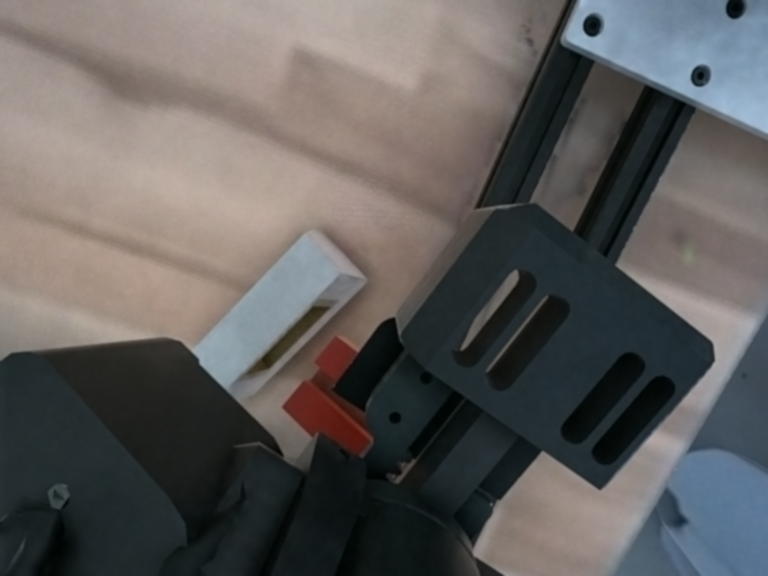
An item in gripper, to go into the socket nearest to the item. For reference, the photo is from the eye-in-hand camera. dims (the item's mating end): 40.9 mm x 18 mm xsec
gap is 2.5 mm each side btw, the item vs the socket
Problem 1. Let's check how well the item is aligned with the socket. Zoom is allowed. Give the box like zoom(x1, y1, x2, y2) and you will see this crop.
zoom(170, 290, 380, 500)
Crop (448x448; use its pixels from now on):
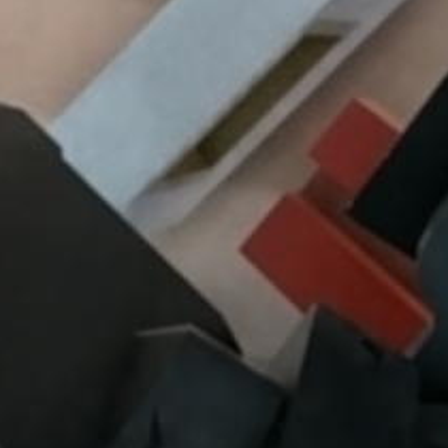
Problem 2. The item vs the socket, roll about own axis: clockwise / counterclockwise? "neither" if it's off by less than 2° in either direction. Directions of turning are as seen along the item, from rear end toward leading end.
clockwise
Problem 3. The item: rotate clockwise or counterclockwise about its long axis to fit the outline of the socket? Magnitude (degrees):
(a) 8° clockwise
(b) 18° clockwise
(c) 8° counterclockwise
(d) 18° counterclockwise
c
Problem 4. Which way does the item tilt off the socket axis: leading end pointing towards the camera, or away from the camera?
away
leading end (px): (307, 169)
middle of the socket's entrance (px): (254, 106)
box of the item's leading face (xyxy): [233, 95, 373, 246]
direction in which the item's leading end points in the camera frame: [-0.77, -0.60, 0.23]
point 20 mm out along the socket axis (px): (312, 174)
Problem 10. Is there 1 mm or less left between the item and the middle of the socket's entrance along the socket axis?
no
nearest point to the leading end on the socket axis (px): (307, 168)
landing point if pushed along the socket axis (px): (254, 107)
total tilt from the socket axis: 9°
